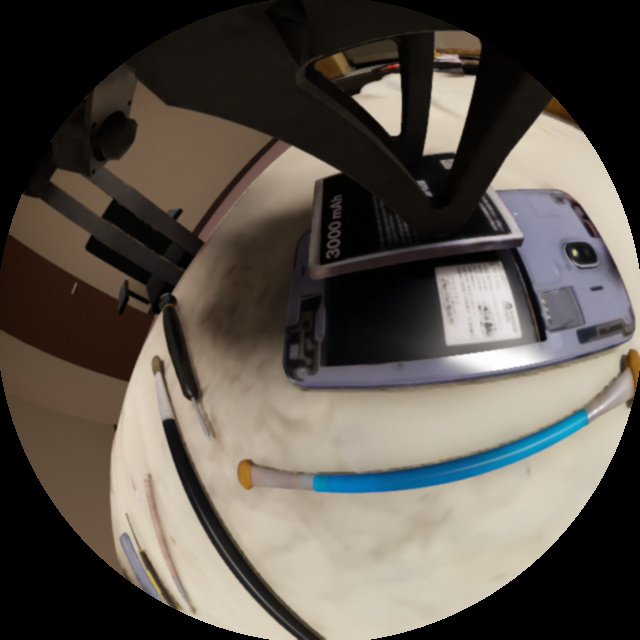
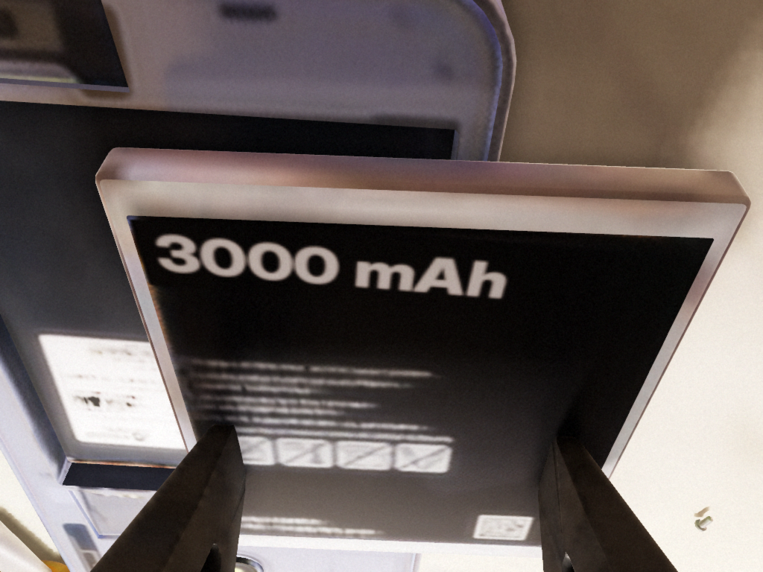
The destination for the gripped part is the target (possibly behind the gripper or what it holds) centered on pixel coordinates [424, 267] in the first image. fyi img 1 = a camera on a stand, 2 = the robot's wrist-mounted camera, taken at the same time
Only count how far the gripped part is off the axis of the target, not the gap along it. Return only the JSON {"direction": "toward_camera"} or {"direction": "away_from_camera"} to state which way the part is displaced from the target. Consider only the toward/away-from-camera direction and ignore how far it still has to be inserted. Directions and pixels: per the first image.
{"direction": "away_from_camera"}
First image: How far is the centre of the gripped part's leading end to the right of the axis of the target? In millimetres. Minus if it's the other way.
-3.4
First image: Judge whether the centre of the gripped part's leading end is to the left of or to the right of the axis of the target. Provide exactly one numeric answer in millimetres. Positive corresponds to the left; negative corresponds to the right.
3.4
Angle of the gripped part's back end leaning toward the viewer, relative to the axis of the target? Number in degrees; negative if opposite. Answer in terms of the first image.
0
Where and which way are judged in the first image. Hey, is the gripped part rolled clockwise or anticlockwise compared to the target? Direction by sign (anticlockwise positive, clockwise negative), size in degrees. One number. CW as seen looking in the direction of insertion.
2
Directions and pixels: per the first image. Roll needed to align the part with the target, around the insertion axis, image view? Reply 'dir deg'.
cw 2
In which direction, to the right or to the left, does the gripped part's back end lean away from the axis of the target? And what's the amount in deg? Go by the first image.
3° right
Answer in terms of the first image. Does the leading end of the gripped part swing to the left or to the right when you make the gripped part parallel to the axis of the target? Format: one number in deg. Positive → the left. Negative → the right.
-3
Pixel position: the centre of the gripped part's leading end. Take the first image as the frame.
(403, 202)
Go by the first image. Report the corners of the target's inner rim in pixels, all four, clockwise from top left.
(327, 228), (488, 197), (548, 341), (320, 367)
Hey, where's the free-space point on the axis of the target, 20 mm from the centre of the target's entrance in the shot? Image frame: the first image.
(419, 229)
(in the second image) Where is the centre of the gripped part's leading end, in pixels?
(403, 396)
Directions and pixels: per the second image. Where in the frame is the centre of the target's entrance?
(206, 354)
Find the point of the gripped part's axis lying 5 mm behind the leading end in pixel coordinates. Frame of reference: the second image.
(403, 426)
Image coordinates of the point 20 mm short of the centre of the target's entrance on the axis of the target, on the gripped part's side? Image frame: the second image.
(170, 471)
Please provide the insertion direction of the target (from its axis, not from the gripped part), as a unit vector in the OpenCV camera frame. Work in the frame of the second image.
[0.03, -0.66, 0.75]
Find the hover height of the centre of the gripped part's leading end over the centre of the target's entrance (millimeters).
7.0
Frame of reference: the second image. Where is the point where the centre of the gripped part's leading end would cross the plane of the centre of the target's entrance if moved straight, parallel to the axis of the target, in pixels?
(403, 359)
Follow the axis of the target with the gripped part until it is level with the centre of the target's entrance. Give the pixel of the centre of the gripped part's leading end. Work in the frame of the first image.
(406, 214)
